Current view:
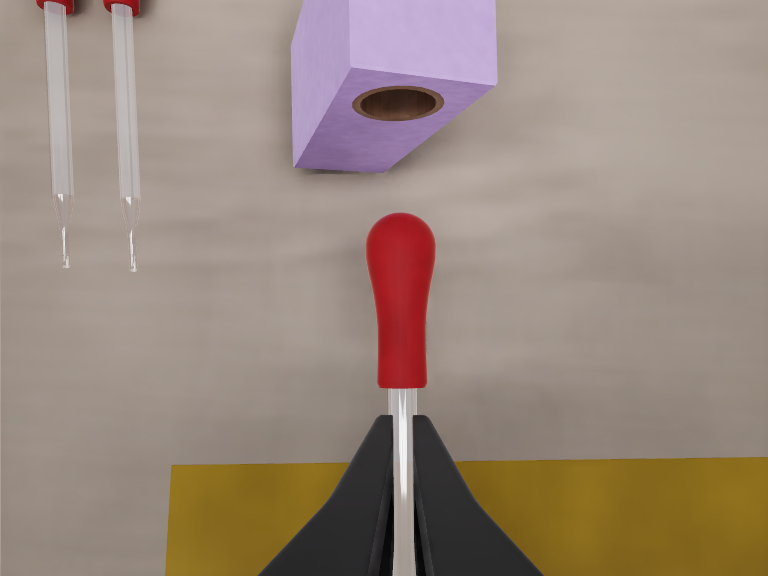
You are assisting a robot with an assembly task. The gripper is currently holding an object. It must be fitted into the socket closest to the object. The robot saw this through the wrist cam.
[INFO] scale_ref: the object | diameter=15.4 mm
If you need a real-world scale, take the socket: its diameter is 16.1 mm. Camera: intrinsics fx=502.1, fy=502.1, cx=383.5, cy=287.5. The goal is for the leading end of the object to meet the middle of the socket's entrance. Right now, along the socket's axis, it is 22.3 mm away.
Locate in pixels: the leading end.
(400, 213)

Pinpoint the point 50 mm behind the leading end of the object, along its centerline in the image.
(403, 448)

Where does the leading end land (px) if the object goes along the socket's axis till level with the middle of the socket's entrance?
(397, 113)

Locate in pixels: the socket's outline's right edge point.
(436, 103)

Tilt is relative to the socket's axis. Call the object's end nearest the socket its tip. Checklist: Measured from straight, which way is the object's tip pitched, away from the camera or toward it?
The tip is pitched 7° away from the camera.

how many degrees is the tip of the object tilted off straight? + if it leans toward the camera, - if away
-7°

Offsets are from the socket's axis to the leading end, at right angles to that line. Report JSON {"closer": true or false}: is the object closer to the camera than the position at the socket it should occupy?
{"closer": false}

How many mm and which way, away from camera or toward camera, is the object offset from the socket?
5 mm away from the camera.

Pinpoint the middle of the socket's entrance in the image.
(398, 105)

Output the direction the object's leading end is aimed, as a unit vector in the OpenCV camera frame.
[-0.01, -0.99, 0.14]

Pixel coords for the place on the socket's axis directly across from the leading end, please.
(400, 210)

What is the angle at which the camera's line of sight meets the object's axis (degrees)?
74 degrees

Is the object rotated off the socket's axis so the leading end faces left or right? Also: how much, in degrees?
0 degrees
